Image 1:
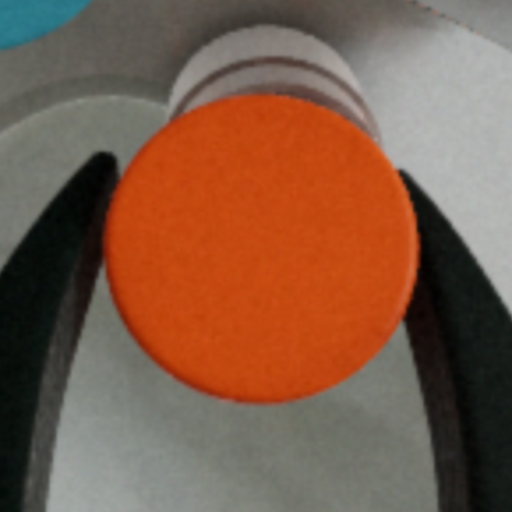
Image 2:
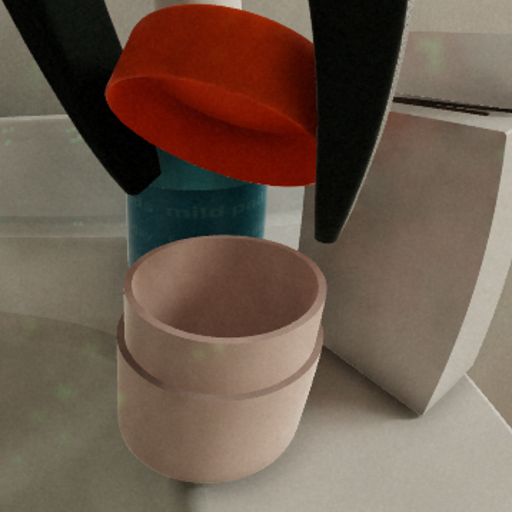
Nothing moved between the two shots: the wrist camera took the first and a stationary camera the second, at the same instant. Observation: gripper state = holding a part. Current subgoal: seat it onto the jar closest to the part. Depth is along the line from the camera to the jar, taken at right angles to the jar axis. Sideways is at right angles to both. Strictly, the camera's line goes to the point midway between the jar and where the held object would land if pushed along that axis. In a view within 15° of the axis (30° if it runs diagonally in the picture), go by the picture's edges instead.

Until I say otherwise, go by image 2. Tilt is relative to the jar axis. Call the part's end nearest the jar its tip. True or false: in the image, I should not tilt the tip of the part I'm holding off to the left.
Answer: True
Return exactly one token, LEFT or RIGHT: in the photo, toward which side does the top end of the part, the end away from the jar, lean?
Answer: RIGHT
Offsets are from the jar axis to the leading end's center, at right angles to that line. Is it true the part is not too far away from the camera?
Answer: No
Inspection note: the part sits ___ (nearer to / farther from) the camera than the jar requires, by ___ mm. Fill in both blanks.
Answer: Farther from, 2 mm
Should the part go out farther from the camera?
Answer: No
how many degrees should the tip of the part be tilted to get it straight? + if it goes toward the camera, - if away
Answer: -34°
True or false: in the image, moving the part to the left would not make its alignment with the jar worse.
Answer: False
